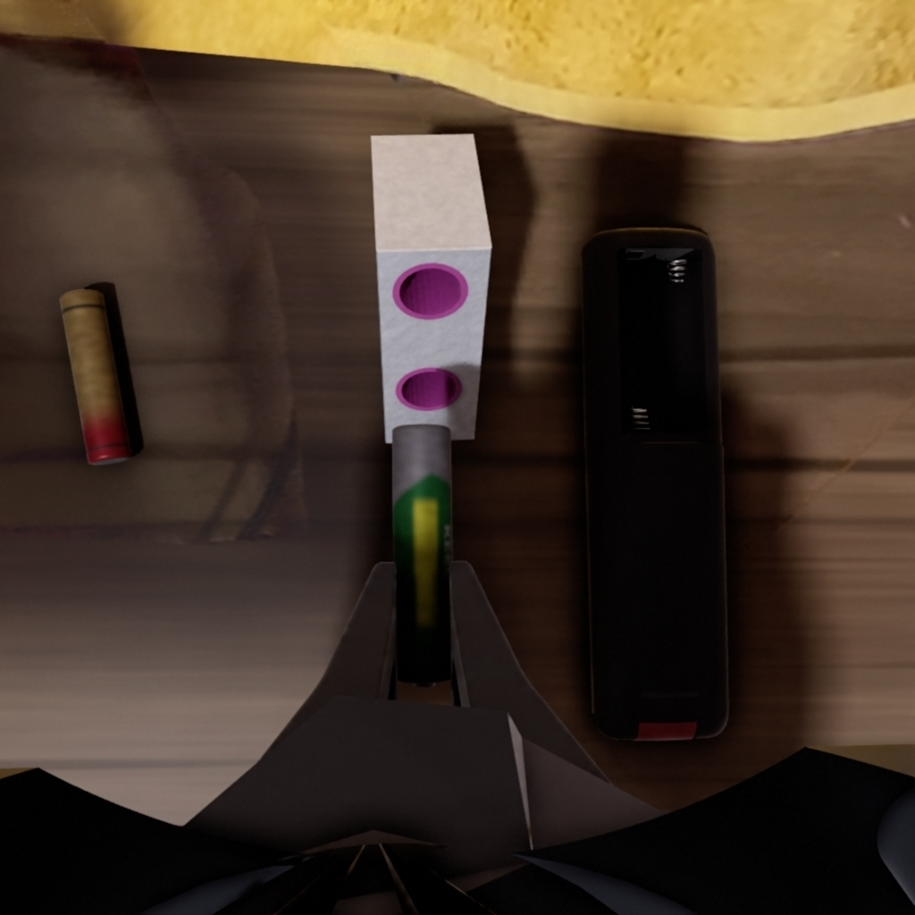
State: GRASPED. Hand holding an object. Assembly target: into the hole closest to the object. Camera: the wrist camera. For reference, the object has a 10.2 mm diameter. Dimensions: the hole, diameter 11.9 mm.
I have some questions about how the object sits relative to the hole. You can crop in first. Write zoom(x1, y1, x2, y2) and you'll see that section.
zoom(190, 190, 670, 670)
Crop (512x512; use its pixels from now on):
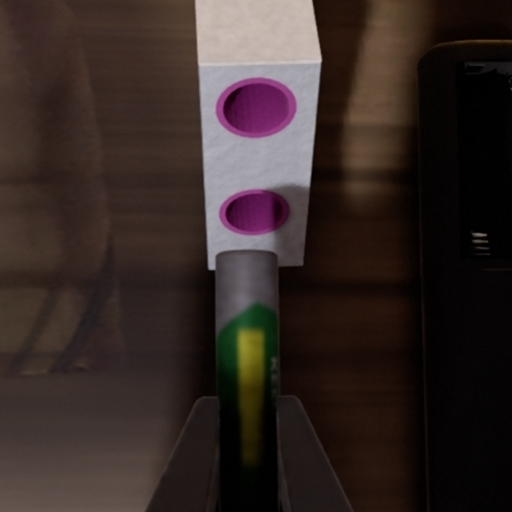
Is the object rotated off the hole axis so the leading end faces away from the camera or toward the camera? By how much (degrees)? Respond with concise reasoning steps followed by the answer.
If it were straight, the object would be seen about 52° from end-on
It's seen about 83° from end-on
Its tail end leans 83 - 52 = 31° away from the camera, so its leading end points toward the camera
Answer: 31 degrees toward
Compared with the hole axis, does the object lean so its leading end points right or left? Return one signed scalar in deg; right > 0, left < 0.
4
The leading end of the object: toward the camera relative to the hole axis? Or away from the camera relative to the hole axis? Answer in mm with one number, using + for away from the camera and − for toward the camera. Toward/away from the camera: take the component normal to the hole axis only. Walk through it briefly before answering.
Leading end at [246, 252], hole at [256, 108]
Gap along the axis ≈ 28.0 mm
Pushed straight in, it lands at [237, 131]
Its miss has a component of 20.5 px away from the camera
Scale that way ≈ 4.08 px/mm
Offset = 20.5 / 4.08 = 5.0 mm
Answer: 5.0
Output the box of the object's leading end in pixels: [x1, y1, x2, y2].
[215, 248, 277, 256]
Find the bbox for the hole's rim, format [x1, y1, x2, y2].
[222, 83, 289, 133]
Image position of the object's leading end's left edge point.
[215, 252]
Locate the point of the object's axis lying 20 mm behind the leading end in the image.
[247, 374]
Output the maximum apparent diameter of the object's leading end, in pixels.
63
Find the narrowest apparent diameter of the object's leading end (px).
8
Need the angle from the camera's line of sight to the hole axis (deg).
43
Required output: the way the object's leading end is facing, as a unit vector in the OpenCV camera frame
[-0.02, -1.00, 0.09]
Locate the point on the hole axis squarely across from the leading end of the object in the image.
[268, 230]
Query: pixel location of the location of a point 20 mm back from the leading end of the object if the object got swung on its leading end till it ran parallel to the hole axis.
[254, 356]
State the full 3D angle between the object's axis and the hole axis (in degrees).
31
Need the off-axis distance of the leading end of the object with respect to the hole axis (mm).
6.3
